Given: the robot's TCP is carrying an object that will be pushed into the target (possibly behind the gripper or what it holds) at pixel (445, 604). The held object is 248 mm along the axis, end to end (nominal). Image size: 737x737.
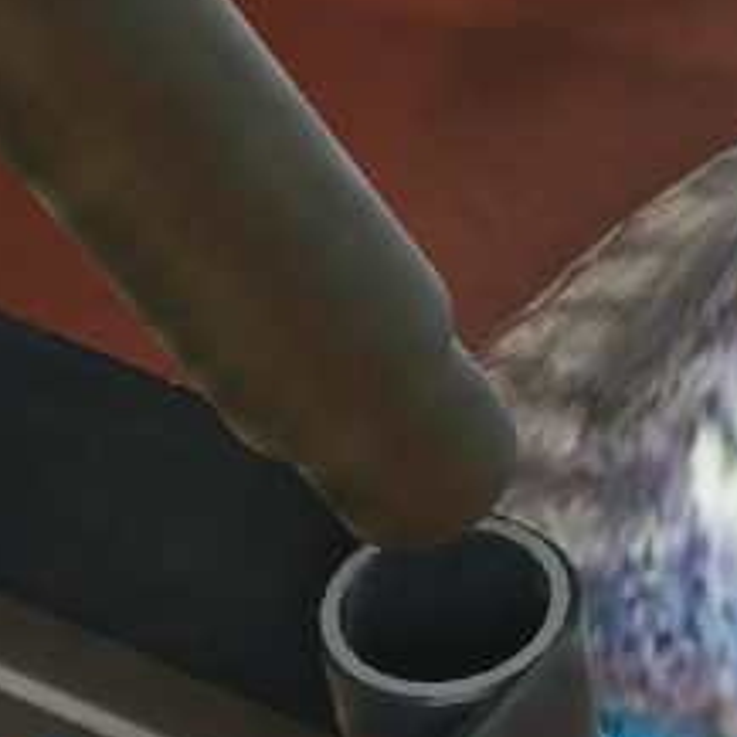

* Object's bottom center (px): [425, 464]
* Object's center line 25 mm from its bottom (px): [291, 297]
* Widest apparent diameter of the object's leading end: 202 px
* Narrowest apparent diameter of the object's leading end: 167 px
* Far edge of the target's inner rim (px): [431, 533]
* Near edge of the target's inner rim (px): [459, 677]
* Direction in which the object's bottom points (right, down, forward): [0.30, 0.43, 0.85]
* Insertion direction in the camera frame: [0.10, 0.71, 0.70]
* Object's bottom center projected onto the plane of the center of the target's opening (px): [452, 602]
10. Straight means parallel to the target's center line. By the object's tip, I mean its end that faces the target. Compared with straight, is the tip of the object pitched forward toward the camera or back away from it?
The tip is pitched back away from the camera.
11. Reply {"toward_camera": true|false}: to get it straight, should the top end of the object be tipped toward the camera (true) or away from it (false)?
{"toward_camera": false}
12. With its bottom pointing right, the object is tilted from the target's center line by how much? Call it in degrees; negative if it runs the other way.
+15
